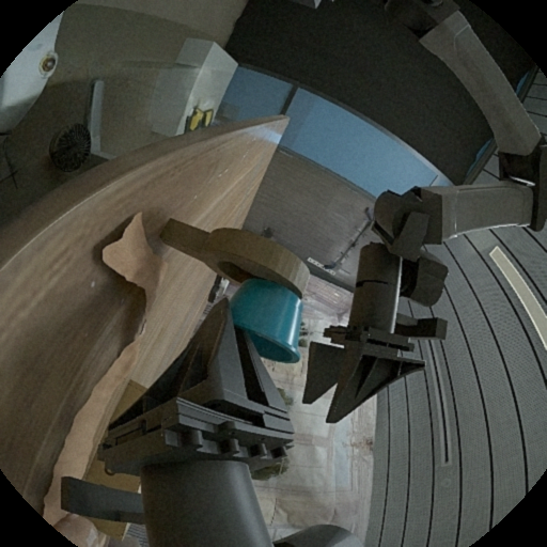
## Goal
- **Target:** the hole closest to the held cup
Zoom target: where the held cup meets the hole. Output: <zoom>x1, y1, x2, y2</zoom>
<zoom>180, 180, 390, 390</zoom>
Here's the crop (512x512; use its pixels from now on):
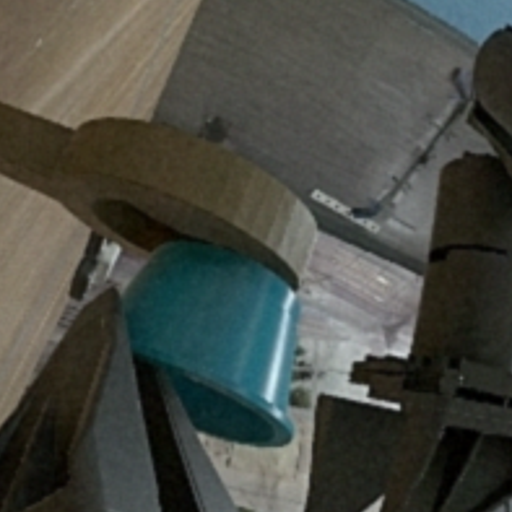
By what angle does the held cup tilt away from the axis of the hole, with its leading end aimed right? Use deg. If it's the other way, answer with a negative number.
1
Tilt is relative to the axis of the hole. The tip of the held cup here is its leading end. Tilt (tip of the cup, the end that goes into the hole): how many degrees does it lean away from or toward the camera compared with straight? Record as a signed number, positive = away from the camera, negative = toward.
13°
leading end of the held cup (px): (223, 288)
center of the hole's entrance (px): (170, 242)
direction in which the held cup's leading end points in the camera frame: [0.34, -0.79, 0.51]
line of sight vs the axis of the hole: 76°
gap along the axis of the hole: 8.2 mm
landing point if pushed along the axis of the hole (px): (232, 267)
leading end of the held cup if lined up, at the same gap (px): (161, 263)
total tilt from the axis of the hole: 13°
